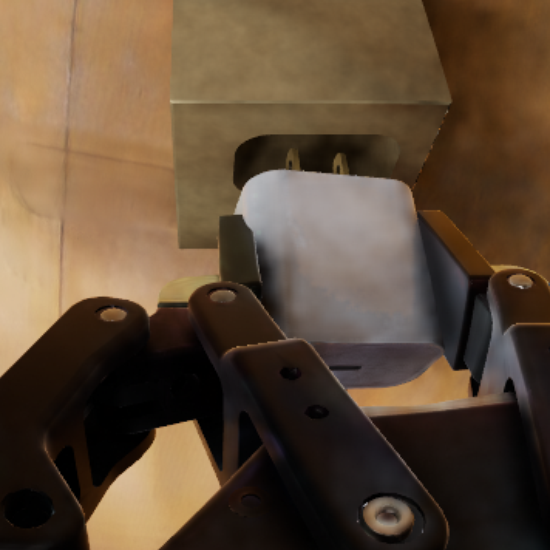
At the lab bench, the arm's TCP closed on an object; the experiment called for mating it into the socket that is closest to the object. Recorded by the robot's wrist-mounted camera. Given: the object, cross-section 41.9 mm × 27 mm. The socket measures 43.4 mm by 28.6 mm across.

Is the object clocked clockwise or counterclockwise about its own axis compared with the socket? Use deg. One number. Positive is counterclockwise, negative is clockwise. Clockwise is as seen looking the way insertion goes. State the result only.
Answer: -9

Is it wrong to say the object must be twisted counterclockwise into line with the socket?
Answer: No

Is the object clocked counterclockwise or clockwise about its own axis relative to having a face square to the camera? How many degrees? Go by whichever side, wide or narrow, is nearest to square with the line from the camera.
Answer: Clockwise, 22°

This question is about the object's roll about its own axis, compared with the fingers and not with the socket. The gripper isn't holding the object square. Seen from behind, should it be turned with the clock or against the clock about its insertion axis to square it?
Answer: It should be turned against the clock.

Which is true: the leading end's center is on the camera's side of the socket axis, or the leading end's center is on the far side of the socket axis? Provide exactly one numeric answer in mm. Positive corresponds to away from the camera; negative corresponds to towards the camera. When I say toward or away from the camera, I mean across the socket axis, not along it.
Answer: -6.3

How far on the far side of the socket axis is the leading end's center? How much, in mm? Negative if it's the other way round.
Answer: -6.3

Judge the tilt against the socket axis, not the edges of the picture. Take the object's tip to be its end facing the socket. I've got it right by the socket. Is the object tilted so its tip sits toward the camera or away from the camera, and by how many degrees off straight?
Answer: Tip away from the camera, 3°
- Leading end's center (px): (315, 154)
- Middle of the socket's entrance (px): (315, 166)
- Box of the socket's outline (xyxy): [233, 134, 400, 196]
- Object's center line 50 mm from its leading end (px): (339, 335)
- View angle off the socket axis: 56°
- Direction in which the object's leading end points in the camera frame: [-0.02, -0.78, 0.62]
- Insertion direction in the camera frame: [-0.02, -0.82, 0.57]

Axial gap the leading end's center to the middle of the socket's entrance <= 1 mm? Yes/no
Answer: Yes
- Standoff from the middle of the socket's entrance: 0.4 mm
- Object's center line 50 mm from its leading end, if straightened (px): (335, 340)
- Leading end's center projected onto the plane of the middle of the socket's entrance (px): (314, 153)
